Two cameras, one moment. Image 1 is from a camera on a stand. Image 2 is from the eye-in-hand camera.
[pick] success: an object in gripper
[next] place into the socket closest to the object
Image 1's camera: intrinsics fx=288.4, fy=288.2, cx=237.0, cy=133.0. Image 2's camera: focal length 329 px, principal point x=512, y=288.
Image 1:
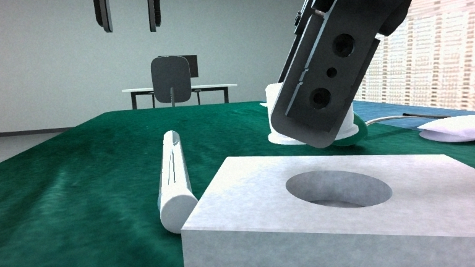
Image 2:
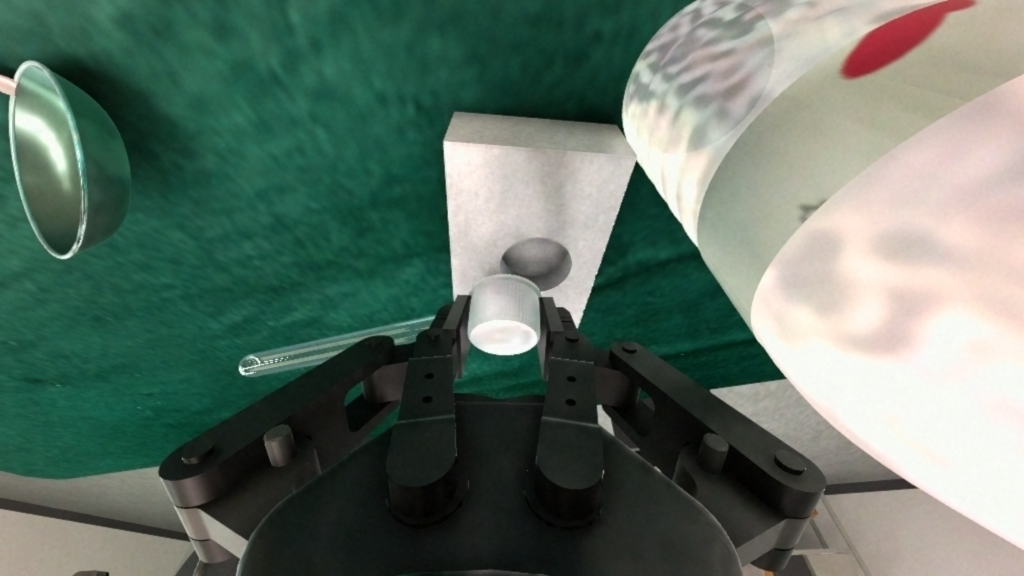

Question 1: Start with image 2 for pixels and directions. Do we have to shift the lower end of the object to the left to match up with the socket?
no

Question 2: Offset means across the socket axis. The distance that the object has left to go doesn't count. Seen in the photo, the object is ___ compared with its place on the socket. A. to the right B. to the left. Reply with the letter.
B

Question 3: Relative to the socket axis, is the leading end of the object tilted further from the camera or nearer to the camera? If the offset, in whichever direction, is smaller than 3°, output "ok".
nearer

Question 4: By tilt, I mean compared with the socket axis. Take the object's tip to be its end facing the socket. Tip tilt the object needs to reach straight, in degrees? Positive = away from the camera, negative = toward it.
+6°

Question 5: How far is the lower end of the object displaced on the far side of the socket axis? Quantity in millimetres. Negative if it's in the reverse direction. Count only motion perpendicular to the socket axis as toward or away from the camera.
5
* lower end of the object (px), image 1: x=311, y=134
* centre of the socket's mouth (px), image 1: x=336, y=185
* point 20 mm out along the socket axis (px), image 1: x=336, y=131
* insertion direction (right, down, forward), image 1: [0.05, 0.98, 0.18]
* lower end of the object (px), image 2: x=505, y=298
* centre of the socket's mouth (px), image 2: x=535, y=266
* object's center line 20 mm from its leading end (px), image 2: x=503, y=334
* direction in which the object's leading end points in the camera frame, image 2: [0.02, -0.77, 0.64]
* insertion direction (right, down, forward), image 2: [0.00, -0.70, 0.71]
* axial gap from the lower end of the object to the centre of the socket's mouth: 16 mm
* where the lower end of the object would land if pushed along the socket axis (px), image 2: x=505, y=275
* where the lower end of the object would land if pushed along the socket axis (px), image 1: x=311, y=172
